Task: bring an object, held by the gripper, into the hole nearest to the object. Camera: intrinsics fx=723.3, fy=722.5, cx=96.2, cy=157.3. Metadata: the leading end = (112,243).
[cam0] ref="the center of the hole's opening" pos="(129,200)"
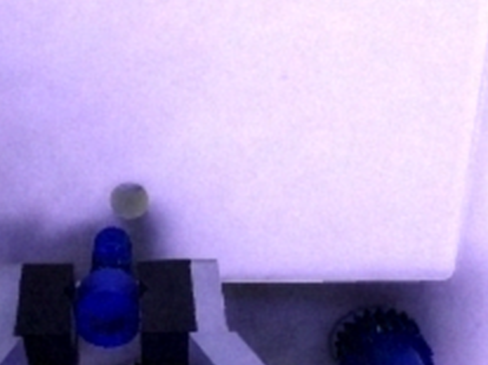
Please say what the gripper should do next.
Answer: Move the object 2.9 mm to the right and 5.1 mm toward the viewer. Then guide it straight in.
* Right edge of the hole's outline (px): (148,202)
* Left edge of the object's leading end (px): (94,241)
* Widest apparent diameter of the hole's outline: 39 px
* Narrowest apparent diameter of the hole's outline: 35 px
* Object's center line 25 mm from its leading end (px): (109,308)
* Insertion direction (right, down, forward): [0.07, -0.39, 0.92]
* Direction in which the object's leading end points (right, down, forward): [0.05, -0.39, 0.92]
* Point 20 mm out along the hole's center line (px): (126,243)
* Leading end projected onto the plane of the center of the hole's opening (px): (115,219)
